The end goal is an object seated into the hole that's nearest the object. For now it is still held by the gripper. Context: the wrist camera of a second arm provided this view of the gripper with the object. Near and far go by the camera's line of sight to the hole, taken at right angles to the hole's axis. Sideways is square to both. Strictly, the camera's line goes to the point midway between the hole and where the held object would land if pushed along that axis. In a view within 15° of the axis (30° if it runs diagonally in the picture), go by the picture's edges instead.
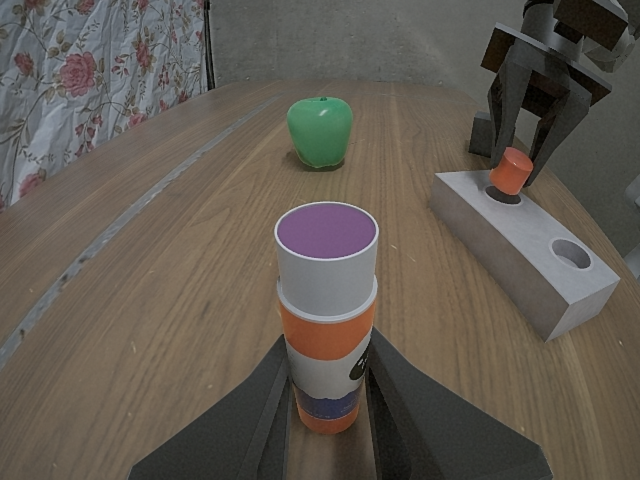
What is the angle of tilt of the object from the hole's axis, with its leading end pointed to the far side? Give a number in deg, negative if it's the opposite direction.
9
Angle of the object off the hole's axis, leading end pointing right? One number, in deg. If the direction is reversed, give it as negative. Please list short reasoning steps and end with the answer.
Leading end at (504, 182)
20 mm back along its center line: (515, 163)
If it were straight, that would be at (510, 158)
The difference has a component of 6.6 px right
At about 1.3 px/mm, that's 6.6 / 1.3 = 5.1 mm
Its tail end leans asin(5.1 / 20) = 15° that way, so its leading end points left
=> -15
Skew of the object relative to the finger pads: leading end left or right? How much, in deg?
0 degrees
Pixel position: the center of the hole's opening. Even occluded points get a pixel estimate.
(503, 194)
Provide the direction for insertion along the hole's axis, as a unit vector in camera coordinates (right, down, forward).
[0.02, 0.81, 0.59]
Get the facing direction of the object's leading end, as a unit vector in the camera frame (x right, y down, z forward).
[-0.10, 0.61, 0.78]
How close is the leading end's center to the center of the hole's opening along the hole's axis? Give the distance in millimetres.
10.0 mm
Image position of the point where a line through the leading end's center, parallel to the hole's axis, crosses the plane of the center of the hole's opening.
(501, 194)
